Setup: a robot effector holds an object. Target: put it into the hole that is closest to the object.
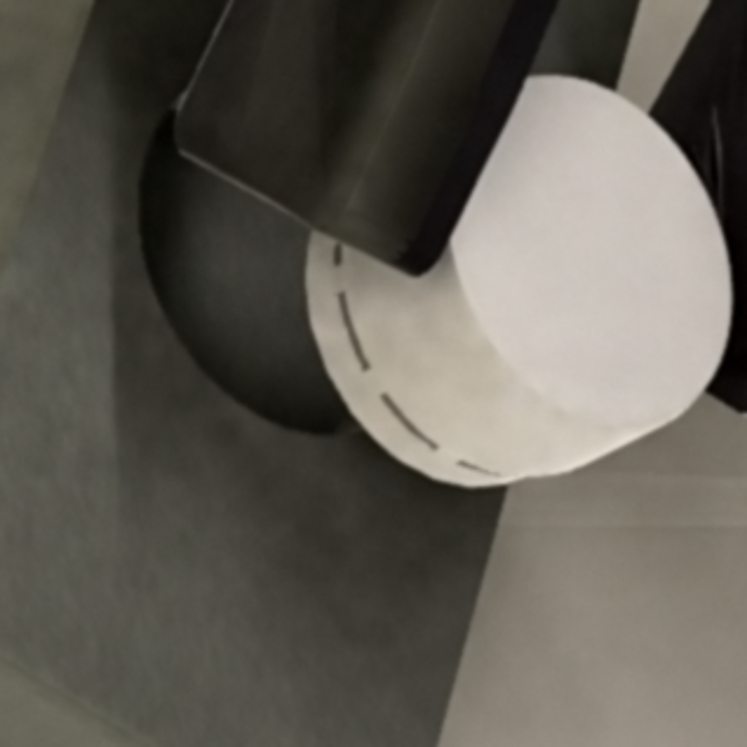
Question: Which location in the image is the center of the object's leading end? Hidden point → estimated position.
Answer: (444, 317)
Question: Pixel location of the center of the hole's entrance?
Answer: (295, 248)
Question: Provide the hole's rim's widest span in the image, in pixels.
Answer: 386 px
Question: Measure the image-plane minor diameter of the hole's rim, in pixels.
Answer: 285 px
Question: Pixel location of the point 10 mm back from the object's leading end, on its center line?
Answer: (554, 267)
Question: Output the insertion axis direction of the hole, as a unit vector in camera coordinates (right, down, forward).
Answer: [-0.55, 0.32, 0.77]
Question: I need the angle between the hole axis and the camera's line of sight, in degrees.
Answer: 42.2°
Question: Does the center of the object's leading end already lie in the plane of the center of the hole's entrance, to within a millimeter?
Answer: No
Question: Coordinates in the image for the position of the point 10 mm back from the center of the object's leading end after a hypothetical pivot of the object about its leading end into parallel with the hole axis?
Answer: (553, 266)
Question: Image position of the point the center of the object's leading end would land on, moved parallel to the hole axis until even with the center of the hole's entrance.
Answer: (334, 368)
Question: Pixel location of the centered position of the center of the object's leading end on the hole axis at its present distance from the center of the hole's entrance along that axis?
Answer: (403, 194)
